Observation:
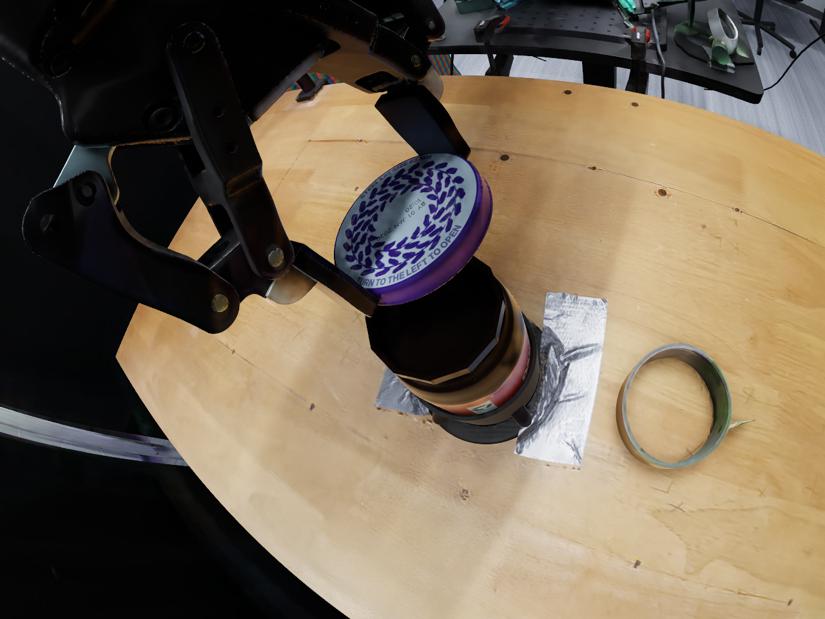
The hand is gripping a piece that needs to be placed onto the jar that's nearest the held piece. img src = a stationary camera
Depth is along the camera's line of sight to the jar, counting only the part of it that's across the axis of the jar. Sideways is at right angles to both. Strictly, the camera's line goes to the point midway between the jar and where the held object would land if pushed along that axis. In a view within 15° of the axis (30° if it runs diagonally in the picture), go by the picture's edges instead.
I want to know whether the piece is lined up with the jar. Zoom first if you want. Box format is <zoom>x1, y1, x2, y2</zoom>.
<zoom>220, 140, 570, 490</zoom>
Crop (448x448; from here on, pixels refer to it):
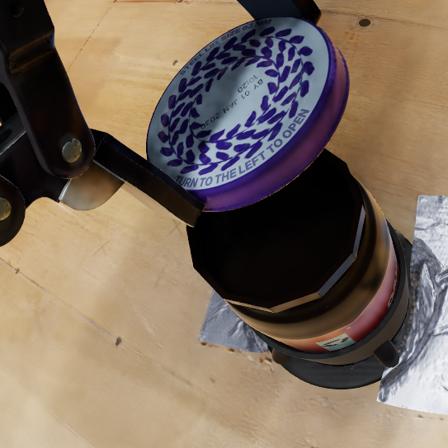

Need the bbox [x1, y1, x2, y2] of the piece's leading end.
[161, 32, 350, 212]

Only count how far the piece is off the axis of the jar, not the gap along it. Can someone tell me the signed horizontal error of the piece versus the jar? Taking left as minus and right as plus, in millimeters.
+13 mm

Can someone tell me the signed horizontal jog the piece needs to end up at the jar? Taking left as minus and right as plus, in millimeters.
-13 mm

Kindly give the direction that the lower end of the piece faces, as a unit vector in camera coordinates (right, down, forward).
[0.54, 0.43, 0.73]

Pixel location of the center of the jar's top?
[269, 215]

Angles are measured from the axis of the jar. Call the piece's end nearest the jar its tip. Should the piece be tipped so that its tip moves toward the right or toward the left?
Its tip should move toward the left.

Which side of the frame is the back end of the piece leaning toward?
Left

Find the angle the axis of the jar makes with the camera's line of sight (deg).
29

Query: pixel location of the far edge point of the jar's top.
[227, 155]

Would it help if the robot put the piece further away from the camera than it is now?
No

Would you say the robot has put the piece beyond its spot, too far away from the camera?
Yes

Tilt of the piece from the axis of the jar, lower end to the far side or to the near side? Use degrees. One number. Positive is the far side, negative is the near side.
-11

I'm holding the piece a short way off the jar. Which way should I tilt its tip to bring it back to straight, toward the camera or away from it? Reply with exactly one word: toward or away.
away
